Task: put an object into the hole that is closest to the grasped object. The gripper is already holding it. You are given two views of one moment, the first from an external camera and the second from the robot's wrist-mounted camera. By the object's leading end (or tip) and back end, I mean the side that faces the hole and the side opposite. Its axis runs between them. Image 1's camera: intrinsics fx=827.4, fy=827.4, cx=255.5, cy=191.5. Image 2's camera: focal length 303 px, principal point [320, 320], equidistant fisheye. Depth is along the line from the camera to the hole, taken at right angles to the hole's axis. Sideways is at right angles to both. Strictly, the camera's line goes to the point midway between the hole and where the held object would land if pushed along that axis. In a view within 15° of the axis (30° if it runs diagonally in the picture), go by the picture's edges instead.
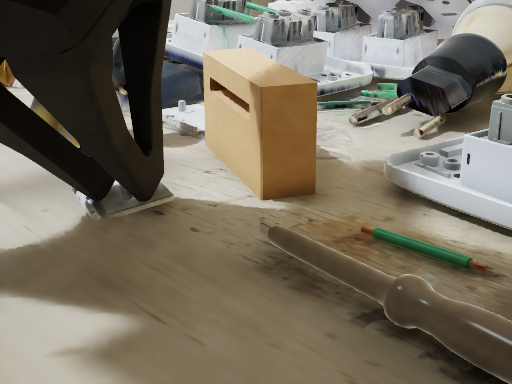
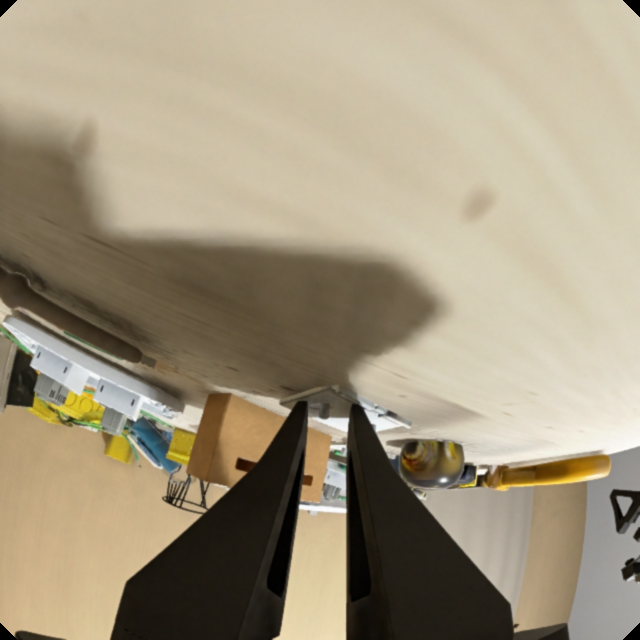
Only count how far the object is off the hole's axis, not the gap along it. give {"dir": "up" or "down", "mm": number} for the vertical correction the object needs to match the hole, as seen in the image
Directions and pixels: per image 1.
{"dir": "up", "mm": 25}
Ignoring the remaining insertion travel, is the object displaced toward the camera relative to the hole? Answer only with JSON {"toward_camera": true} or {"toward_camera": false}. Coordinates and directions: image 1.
{"toward_camera": true}
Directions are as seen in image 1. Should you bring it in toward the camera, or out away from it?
Out away from it
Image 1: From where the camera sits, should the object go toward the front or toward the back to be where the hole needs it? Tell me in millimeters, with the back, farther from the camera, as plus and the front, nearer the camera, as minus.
+4 mm
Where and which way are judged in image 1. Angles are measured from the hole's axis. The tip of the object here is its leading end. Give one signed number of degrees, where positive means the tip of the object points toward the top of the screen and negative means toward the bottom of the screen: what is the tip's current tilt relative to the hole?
9
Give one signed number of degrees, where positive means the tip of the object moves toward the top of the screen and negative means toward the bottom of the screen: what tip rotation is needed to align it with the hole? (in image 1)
-9
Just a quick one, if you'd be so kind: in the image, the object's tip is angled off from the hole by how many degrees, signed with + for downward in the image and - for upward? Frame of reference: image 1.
-9°
